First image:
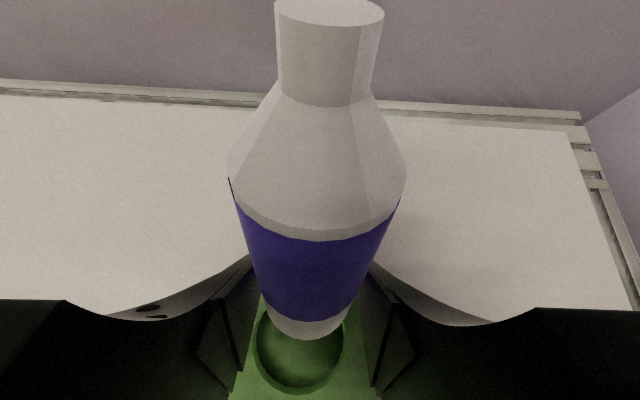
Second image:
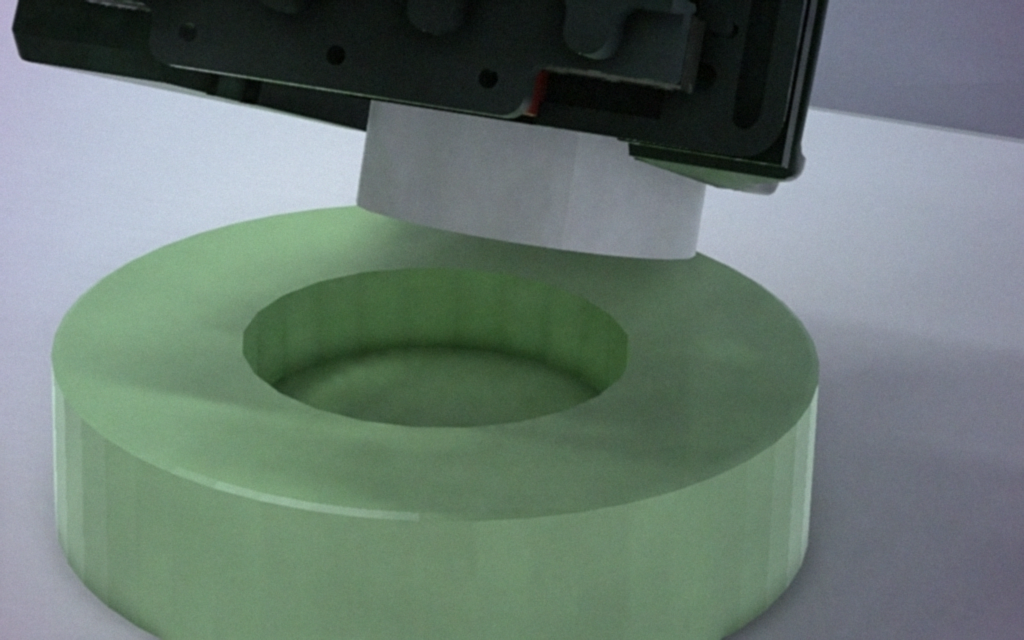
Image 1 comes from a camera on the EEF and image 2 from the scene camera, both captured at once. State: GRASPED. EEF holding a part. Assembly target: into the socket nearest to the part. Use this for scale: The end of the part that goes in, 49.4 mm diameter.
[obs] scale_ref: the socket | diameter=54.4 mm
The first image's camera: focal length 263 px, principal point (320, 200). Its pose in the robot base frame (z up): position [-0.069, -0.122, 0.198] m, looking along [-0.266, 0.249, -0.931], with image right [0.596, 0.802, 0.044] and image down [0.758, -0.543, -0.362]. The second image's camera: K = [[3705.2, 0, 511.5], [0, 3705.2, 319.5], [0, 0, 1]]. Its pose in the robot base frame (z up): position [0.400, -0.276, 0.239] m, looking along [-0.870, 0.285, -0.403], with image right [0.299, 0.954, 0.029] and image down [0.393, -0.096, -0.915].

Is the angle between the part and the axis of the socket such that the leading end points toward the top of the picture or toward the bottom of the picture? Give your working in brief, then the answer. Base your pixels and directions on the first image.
Leading end at (307, 293)
50 mm back along its center line: (311, 251)
If it were straight, that would be at (308, 289)
The difference has a component of 38.8 px toward the top of the picture
At about 2.42 px/mm, that's 38.8 / 2.42 = 16.0 mm
Its tail end leans asin(16.0 / 50) = 19° that way, so its leading end points toward the bottom of the picture
Answer: Down
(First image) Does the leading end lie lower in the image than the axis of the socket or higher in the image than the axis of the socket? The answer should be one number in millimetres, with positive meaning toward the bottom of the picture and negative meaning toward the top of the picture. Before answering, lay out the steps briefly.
Leading end at (307, 293), socket at (299, 338)
Gap along the axis ≈ 8.8 mm
Pushed straight in, it lands at (307, 293)
Its miss has a component of 45.2 px toward the top of the picture
Scale that way ≈ 1.82 px/mm
Offset = 45.2 / 1.82 = 24.8 mm
Answer: -24.8
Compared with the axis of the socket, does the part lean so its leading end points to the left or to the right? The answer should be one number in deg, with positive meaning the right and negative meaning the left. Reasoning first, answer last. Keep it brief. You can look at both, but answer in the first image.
Leading end at (307, 293)
50 mm back along its center line: (311, 251)
If it were straight, that would be at (308, 289)
The difference has a component of 2.5 px to the right
At about 2.36 px/mm, that's 2.5 / 2.36 = 1.1 mm
Its tail end leans asin(1.1 / 50) = 1° that way, so its leading end points to the left
Answer: -1
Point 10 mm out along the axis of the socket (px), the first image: (299, 341)
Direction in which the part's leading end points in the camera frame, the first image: [-0.06, 0.64, 0.77]
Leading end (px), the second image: (525, 228)
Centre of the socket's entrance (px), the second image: (436, 344)
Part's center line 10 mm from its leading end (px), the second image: (535, 160)
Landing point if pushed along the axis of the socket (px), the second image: (523, 284)
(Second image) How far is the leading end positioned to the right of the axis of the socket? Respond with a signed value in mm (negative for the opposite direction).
12.2
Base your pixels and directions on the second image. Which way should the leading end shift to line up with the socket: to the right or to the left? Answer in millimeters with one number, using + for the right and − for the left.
-12.2
